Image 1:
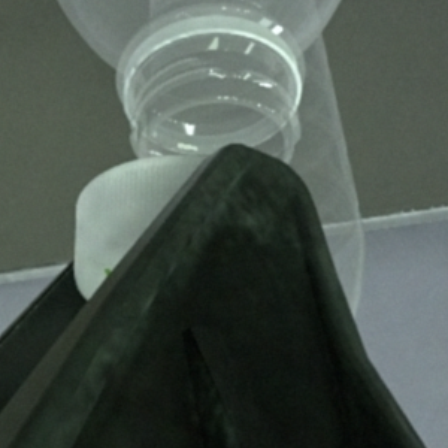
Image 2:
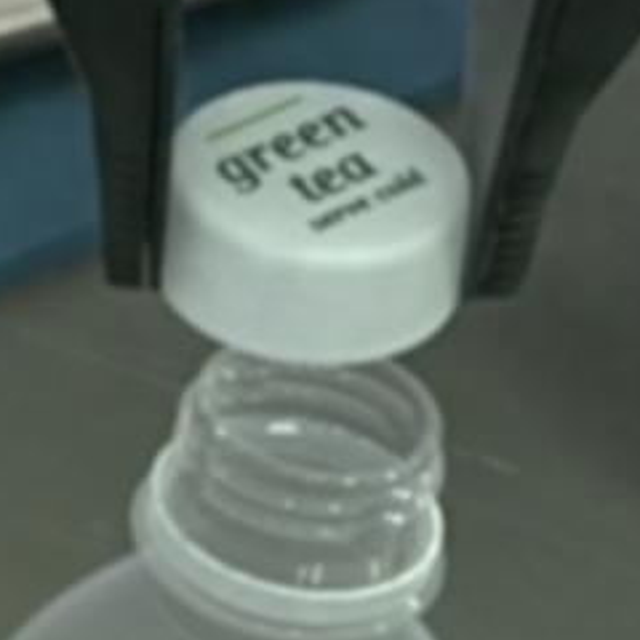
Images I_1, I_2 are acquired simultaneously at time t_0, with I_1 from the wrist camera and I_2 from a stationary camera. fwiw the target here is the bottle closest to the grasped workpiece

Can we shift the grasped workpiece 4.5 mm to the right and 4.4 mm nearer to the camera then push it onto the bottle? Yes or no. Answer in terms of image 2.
No. Tilt the grasped workpiece's rear end 5° to the right and 4° further from the camera, pivoting on its leading end. Then make that move, and guide it straight on.
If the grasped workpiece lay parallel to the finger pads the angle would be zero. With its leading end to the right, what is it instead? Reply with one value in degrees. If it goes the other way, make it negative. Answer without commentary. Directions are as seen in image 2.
0
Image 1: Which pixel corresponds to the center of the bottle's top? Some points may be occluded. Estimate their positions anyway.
(215, 152)
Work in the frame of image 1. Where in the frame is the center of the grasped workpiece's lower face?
(177, 212)
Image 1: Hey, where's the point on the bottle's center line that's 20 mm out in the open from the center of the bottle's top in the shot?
(222, 256)
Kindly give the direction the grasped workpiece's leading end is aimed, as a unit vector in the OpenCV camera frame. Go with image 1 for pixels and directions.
[0.05, -0.81, 0.59]
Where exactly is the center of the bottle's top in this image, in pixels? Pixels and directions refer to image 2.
(320, 405)
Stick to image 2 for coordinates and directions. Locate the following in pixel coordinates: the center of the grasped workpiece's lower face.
(305, 269)
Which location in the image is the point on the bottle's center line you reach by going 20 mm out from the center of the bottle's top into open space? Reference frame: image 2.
(360, 238)
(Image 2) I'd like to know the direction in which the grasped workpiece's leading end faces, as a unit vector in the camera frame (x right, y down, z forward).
[-0.09, 0.72, 0.69]
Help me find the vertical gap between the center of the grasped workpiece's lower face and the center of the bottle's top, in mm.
12.2 mm
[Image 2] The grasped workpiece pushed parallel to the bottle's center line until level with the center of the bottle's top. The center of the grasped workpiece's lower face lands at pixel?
(282, 370)
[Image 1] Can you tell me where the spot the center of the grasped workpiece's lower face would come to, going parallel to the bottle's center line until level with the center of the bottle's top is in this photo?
(175, 152)
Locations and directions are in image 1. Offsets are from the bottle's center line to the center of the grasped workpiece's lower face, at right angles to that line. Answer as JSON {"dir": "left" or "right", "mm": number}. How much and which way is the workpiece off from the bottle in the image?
{"dir": "left", "mm": 6.3}
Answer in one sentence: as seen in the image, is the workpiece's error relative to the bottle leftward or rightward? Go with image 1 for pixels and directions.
Its error is leftward.
